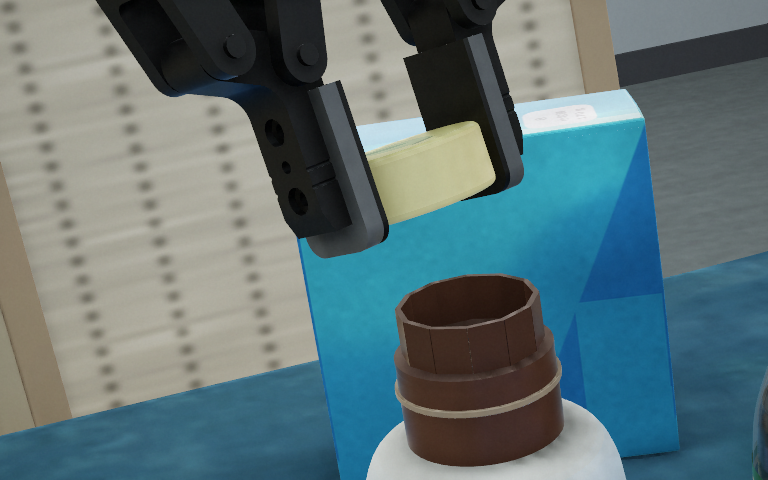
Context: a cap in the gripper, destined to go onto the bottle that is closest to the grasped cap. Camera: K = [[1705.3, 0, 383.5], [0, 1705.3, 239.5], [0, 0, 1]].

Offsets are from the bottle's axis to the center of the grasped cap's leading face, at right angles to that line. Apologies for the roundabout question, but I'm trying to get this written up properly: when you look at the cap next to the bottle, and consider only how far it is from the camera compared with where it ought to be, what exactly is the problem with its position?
It's too far from the camera

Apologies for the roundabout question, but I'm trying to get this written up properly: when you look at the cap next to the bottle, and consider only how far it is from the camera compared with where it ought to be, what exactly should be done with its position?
Move it closer to the camera

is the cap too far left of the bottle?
yes

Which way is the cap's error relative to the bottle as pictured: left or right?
Left

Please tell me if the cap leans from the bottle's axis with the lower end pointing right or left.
right

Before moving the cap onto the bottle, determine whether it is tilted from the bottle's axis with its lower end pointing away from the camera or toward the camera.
toward

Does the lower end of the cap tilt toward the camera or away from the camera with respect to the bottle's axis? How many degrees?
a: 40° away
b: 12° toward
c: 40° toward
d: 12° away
b
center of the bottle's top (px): (466, 300)
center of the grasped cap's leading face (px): (417, 207)
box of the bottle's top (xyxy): [395, 273, 537, 329]
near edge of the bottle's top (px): (471, 327)
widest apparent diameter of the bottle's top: 144 px
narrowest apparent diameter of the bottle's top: 53 px
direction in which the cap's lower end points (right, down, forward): [0.32, 0.94, 0.11]
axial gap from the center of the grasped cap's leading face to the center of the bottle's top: 22.1 mm
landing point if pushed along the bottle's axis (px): (430, 294)
